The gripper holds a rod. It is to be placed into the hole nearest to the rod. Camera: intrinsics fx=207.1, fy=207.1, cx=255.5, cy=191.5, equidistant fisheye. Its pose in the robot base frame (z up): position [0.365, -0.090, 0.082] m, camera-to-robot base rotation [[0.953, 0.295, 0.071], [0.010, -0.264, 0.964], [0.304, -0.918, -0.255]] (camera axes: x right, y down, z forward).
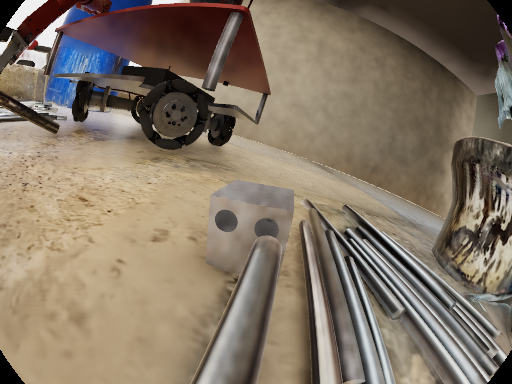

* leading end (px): (267, 247)
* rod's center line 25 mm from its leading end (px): (256, 284)
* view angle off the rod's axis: 30°
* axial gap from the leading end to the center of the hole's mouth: 23 mm
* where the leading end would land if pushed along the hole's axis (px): (272, 227)

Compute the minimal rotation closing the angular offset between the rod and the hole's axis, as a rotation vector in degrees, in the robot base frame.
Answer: [-2, 0, 0]

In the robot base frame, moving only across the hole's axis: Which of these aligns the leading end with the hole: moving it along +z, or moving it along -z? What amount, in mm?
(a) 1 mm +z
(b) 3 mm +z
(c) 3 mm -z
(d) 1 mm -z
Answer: c

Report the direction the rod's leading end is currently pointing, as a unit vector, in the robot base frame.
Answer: [0.17, 0.98, 0.04]

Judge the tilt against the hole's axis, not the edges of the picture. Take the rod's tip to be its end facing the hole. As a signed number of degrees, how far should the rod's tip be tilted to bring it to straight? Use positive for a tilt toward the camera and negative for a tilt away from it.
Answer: -2°

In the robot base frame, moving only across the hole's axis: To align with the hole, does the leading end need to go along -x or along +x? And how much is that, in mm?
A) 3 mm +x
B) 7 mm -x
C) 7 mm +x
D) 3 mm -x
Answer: D

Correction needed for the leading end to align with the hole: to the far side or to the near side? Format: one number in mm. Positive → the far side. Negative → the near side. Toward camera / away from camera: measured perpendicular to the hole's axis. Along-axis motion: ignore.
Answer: 2

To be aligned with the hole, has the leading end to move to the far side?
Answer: yes

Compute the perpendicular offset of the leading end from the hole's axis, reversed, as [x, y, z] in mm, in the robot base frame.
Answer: [-2.7, 0.5, -2.5]
